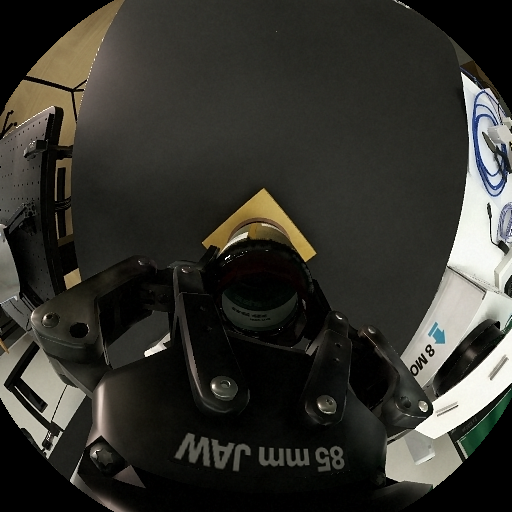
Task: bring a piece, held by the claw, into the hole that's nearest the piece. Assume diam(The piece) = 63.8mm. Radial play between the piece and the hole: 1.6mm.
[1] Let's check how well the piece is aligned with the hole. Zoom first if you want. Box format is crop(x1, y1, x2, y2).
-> crop(160, 180, 360, 380)
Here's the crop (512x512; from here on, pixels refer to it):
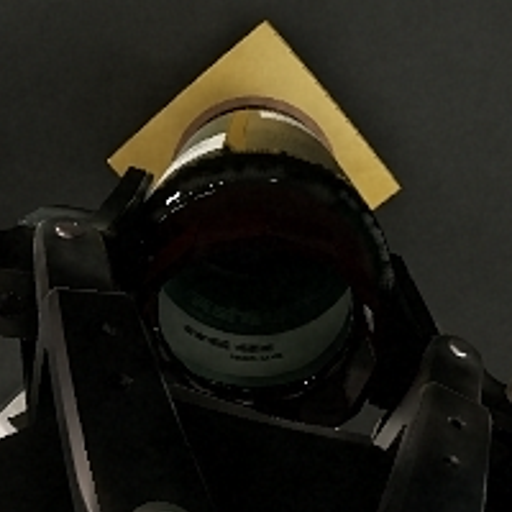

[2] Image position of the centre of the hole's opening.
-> x=253, y=179

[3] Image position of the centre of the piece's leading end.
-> x=254, y=190

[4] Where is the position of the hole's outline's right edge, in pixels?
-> x=328, y=186

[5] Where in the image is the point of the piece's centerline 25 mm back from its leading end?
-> x=254, y=210

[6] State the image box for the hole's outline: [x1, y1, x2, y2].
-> [179, 105, 328, 246]

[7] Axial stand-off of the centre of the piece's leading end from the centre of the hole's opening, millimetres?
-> Can't tell exactly at this size: probably 28 to 52 mm. A closer look would help.

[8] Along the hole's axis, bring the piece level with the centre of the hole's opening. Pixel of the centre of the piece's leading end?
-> x=256, y=167

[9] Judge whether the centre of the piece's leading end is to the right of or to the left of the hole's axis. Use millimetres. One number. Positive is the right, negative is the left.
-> 0.9

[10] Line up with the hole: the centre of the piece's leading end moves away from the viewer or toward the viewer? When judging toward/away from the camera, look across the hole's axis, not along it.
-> away

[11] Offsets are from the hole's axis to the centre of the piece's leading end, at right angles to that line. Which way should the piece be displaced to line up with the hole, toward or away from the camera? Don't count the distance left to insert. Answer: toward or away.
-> away
